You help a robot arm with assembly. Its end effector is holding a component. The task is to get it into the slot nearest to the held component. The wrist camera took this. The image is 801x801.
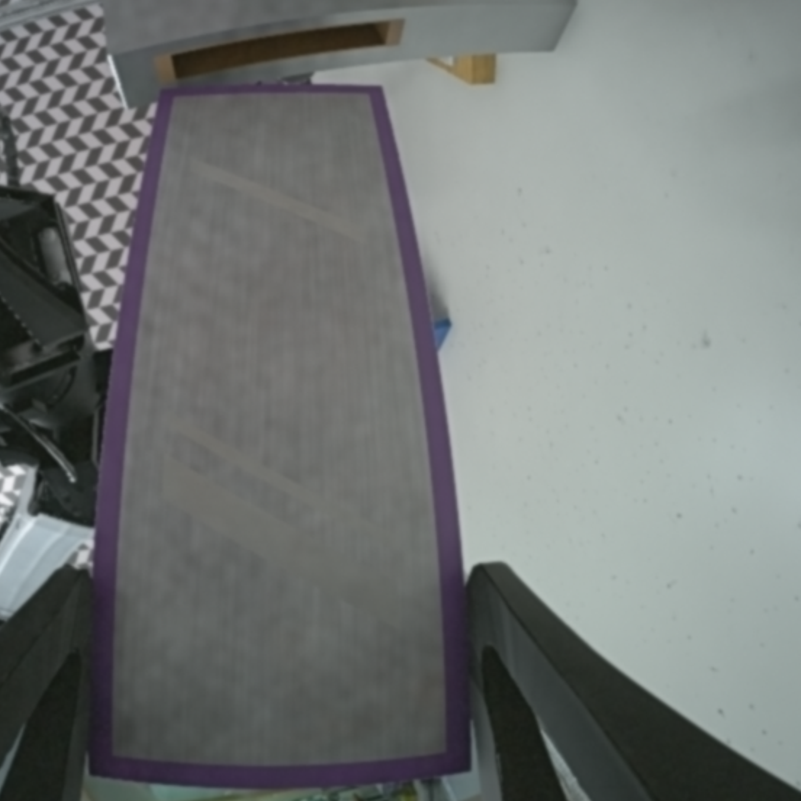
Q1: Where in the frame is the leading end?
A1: x=271, y=94
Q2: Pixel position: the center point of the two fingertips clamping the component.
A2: x=280, y=595
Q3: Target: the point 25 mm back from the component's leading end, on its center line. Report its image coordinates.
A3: x=272, y=146
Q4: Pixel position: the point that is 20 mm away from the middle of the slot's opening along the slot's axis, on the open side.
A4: x=301, y=87
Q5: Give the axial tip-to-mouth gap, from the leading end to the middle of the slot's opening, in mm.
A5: 13 mm
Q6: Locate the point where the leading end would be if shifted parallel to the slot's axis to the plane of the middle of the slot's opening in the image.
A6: x=261, y=68
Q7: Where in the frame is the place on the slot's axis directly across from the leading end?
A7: x=294, y=72
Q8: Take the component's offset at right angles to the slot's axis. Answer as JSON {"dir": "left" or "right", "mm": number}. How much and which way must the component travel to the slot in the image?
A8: {"dir": "right", "mm": 9}
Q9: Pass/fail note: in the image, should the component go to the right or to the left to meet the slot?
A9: To the right
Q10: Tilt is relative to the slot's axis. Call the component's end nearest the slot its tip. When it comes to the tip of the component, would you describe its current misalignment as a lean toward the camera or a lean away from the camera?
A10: Away
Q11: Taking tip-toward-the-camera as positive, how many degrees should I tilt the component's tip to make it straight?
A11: 13 degrees
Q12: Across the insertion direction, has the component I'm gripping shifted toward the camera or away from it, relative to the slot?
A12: It has shifted away from the camera.
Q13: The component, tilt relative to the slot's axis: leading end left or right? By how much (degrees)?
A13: Right, 10°
